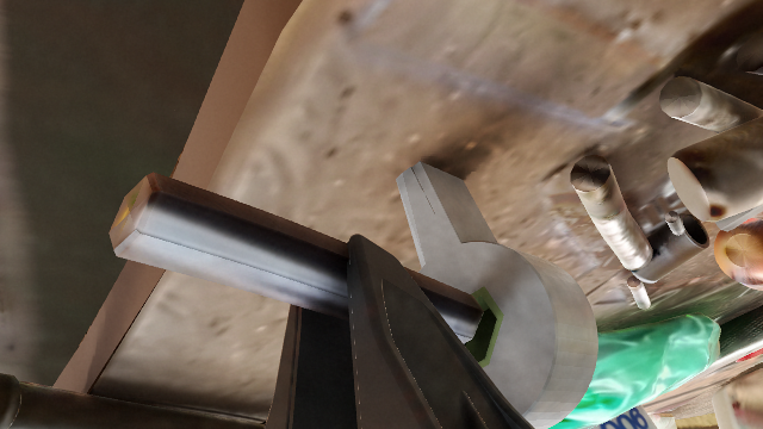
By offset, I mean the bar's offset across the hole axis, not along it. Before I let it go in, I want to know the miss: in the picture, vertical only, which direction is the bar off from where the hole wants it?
Up
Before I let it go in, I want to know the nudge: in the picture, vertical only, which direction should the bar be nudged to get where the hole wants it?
Down
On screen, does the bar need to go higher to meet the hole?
No
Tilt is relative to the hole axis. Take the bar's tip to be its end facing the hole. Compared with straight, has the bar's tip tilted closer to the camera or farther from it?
Closer to the camera.
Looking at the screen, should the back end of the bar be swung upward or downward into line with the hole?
downward
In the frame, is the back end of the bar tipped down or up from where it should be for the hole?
up
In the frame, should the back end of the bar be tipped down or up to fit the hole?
down
